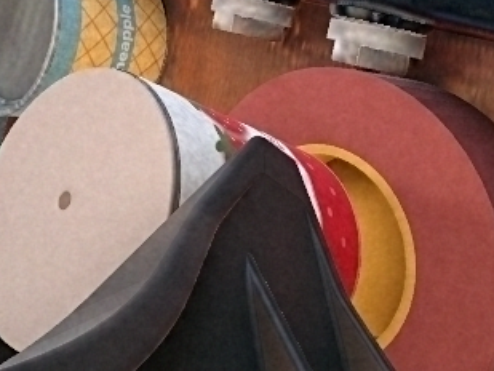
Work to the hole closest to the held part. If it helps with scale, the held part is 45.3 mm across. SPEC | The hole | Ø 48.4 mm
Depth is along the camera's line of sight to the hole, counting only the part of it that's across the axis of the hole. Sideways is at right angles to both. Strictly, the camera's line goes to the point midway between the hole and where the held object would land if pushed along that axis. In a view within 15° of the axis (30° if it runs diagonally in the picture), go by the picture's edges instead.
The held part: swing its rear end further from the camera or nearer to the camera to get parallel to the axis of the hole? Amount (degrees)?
further, 7°
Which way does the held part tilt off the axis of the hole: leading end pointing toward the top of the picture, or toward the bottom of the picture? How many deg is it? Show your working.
Leading end at [269, 249]
50 mm back along its center line: [113, 212]
If it were straight, that would be at [91, 280]
The difference has a component of 62.5 px toward the top of the picture
At about 6.24 px/mm, that's 62.5 / 6.24 = 10.0 mm
Its rear end leans asin(10.0 / 50) = 12° that way, so its leading end points toward the bottom of the picture
Answer: down, 12°
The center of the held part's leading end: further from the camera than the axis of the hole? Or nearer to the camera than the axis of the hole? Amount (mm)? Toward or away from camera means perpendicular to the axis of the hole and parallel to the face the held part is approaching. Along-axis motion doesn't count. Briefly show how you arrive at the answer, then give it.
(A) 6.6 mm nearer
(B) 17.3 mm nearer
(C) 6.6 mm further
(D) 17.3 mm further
Leading end at [269, 249], hole at [318, 250]
Gap along the axis ≈ 28.7 mm
Pushed straight in, it lands at [338, 237]
Its miss has a component of 21.7 px nearer to the camera
Scale that way ≈ 3.29 px/mm
Offset = 21.7 / 3.29 = 6.6 mm
Answer: A
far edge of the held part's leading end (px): [189, 261]
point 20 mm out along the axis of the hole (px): [272, 259]
